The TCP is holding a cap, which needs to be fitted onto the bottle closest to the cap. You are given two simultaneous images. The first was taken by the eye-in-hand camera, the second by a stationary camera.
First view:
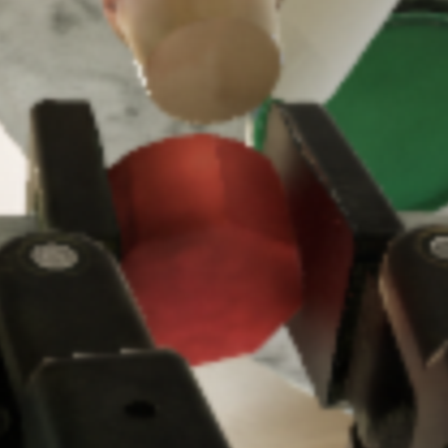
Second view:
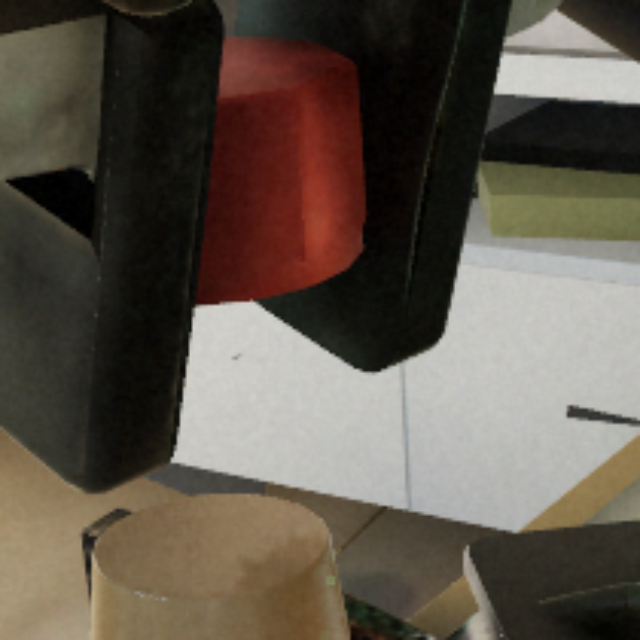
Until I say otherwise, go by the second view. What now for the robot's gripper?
Shift the cap 7.3 mm closer to the camera. Then guide it straight on.
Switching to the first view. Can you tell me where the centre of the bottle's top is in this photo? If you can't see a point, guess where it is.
(213, 72)
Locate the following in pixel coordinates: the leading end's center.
(184, 210)
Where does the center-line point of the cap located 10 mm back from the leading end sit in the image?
(195, 271)
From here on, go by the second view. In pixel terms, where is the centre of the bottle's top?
(210, 541)
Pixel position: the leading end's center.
(203, 254)
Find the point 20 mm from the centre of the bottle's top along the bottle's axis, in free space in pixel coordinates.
(190, 291)
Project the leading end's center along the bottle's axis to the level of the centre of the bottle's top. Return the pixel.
(223, 500)
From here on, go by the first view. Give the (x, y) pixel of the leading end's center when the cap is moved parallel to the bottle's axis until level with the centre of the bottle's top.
(166, 100)
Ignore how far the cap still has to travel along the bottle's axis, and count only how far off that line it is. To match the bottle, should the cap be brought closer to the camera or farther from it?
Closer
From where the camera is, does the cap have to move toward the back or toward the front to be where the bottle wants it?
front
